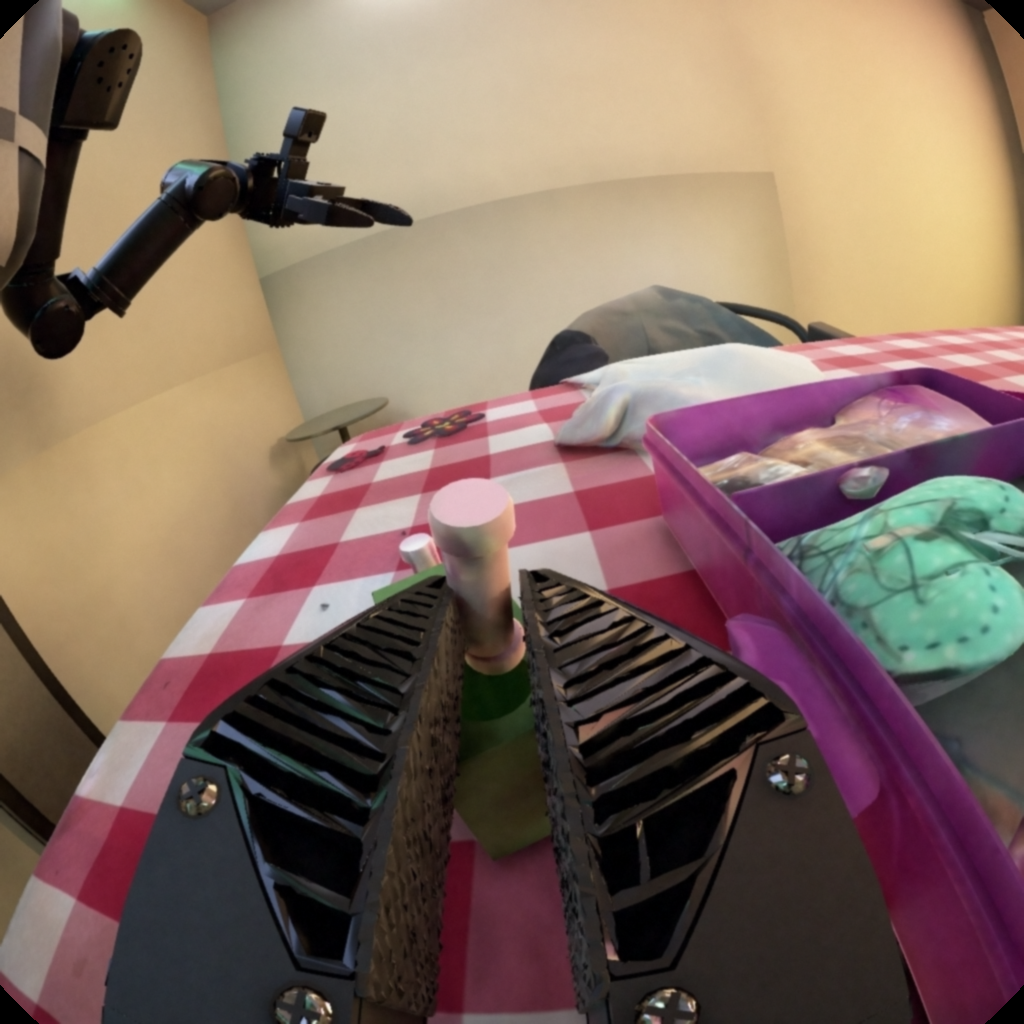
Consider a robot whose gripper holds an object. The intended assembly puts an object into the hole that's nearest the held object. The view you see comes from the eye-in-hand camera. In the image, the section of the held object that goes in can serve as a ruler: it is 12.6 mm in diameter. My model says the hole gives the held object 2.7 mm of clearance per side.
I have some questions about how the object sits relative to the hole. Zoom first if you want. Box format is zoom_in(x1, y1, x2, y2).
zoom_in(290, 310, 720, 740)
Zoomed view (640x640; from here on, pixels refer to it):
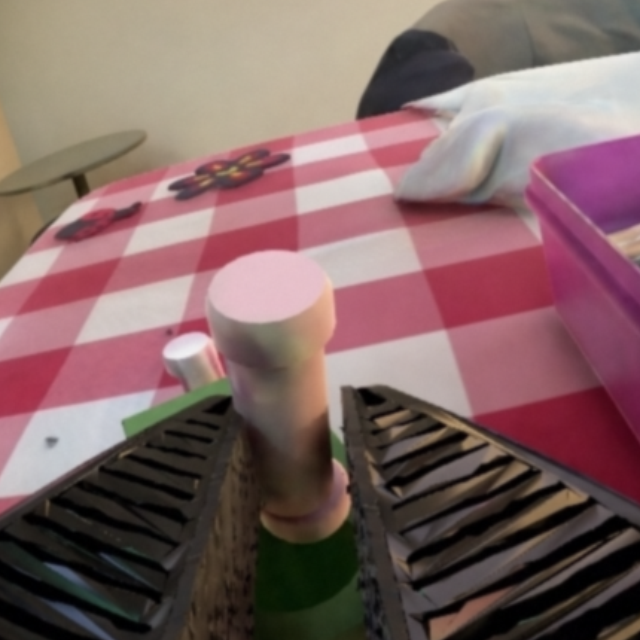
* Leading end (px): [304, 509]
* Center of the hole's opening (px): [296, 558]
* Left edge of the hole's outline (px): [230, 581]
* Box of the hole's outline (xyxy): [230, 511, 364, 612]
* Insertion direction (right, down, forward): [0.23, 0.87, 0.44]
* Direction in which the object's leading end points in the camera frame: [0.06, 0.76, 0.64]
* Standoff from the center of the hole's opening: 2.0 mm
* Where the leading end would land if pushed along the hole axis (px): [308, 519]
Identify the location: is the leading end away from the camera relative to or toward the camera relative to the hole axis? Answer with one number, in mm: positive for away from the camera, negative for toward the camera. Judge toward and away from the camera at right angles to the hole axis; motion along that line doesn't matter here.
6.6
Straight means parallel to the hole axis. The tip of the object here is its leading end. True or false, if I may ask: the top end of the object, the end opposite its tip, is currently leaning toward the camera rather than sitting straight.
True
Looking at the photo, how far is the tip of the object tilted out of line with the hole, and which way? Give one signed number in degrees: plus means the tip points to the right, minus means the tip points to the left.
-5°
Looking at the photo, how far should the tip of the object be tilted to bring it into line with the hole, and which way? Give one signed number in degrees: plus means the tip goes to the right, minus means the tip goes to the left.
5°
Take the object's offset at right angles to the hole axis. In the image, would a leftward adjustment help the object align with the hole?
Yes
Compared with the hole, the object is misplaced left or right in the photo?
Right
